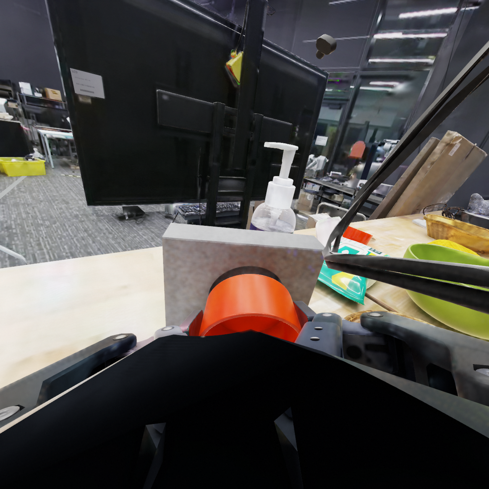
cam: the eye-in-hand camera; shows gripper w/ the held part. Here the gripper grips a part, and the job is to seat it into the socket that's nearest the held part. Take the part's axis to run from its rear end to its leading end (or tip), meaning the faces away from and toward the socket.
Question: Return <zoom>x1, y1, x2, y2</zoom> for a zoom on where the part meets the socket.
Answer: <zoom>180, 220, 320, 360</zoom>
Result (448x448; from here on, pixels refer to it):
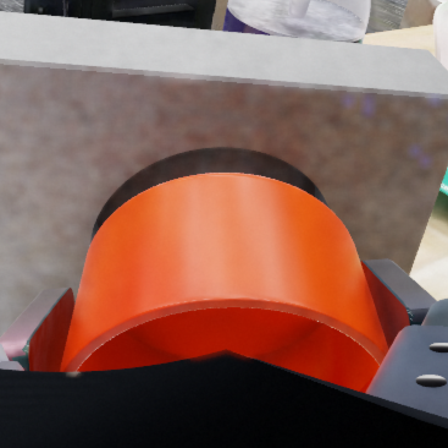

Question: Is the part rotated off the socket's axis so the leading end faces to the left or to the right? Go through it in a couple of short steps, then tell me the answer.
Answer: Leading end at (221, 270)
10 mm back along its center line: (222, 307)
If it were straight, that would be at (226, 304)
The difference has a component of 4.5 px to the left
At about 4.76 px/mm, that's 4.5 / 4.76 = 0.9 mm
Its rear end leans asin(0.9 / 10) = 5° that way, so its leading end points to the right
Answer: Right

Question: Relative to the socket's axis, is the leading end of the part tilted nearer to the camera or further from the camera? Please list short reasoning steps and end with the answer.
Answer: If it were straight, the part would be seen about 44° from end-on
It's seen about 48° from end-on
Its rear end leans 48 - 44 = 4° further from the camera, so its leading end points nearer to the camera
Answer: Nearer

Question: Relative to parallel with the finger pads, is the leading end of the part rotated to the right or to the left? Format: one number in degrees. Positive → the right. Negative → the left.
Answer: +1

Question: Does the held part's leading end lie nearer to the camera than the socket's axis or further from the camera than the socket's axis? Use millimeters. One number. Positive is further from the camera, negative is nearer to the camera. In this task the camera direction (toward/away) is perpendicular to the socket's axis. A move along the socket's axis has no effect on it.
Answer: -9.4

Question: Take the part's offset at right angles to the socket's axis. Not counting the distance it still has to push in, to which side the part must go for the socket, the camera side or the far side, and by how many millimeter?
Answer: To the far side, 9.4 mm.

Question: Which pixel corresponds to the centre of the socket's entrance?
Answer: (213, 251)

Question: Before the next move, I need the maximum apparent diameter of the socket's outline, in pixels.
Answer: 245

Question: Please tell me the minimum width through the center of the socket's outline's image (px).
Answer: 189

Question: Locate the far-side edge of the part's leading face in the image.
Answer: (235, 353)

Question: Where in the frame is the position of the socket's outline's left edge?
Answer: (92, 271)

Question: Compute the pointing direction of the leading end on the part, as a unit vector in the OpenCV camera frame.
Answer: [-0.01, -0.53, 0.85]

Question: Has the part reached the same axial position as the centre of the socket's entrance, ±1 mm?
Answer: No

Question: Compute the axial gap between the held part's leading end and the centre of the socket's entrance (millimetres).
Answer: 17.2

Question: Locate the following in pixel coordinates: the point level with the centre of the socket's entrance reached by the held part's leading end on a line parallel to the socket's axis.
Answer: (212, 221)

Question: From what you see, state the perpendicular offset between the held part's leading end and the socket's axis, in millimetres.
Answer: 9.4
